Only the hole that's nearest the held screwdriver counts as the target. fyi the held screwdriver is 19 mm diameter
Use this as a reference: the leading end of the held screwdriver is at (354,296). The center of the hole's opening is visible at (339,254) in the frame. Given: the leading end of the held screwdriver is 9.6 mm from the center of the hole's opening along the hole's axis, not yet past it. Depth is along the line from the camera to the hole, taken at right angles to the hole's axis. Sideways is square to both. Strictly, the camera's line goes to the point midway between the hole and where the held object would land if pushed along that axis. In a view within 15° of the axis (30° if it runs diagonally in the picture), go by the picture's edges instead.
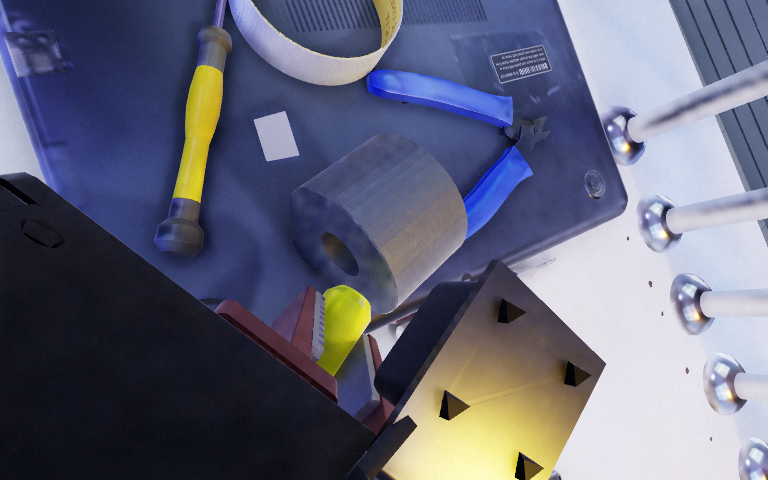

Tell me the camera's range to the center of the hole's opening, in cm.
17.3 cm
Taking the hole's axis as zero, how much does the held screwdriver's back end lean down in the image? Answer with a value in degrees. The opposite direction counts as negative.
13
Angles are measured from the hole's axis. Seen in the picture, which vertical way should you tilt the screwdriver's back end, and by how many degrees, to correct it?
Up, 13°
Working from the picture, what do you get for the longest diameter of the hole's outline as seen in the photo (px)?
55
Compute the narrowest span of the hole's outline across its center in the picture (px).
20
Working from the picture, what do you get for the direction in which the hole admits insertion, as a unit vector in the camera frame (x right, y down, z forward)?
[0.68, -0.57, 0.45]
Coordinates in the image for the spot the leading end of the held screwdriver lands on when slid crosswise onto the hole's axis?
(321,269)
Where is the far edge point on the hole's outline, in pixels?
(333,261)
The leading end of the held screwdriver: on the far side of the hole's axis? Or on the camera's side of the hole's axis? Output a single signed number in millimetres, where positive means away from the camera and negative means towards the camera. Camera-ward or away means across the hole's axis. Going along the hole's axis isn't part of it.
-9.8
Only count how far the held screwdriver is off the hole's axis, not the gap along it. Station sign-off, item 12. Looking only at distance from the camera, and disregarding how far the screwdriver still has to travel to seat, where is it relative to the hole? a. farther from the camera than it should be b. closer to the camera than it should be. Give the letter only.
b
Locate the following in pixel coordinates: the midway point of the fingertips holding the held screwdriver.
(324,333)
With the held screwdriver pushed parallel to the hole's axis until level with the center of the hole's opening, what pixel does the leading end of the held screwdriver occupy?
(373,279)
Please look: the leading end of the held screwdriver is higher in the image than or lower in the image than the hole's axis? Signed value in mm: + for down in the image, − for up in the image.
15.3
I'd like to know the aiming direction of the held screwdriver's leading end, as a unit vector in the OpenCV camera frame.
[0.52, -0.74, 0.41]
